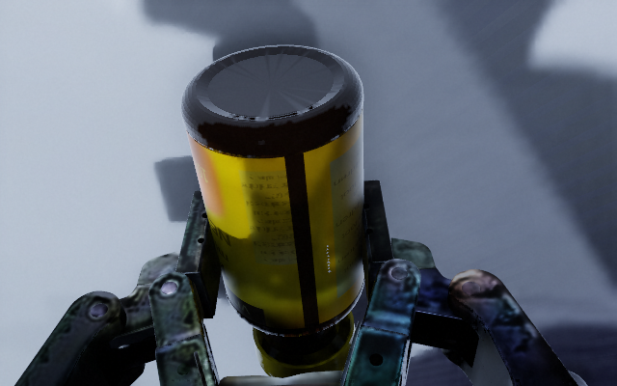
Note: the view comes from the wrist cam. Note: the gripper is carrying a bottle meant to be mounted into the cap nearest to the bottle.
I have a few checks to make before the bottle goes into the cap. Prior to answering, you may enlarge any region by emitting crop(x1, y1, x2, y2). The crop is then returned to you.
crop(110, 6, 490, 386)
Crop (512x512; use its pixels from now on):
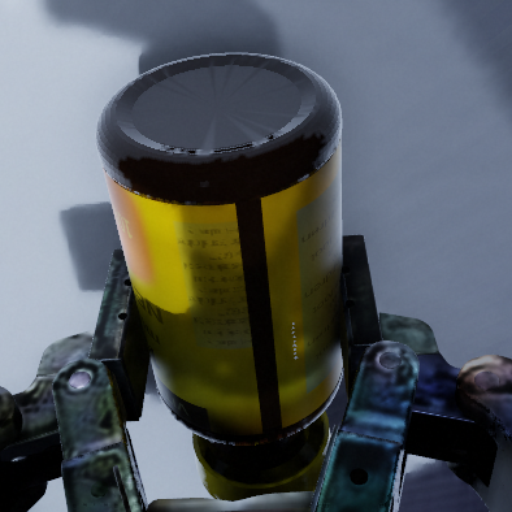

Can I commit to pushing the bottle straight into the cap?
Yes. It's lined up and straight, so guide it straight in.

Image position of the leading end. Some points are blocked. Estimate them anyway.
(257, 425)

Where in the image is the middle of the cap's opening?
(260, 429)

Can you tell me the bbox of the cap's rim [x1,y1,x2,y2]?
[197, 382, 323, 483]

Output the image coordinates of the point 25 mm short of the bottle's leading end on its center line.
(249, 367)

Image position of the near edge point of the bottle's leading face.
(263, 470)

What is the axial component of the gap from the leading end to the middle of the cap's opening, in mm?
1.6

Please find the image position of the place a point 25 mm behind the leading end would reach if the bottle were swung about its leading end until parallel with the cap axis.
(248, 365)

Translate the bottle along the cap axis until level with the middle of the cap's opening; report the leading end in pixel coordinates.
(257, 428)
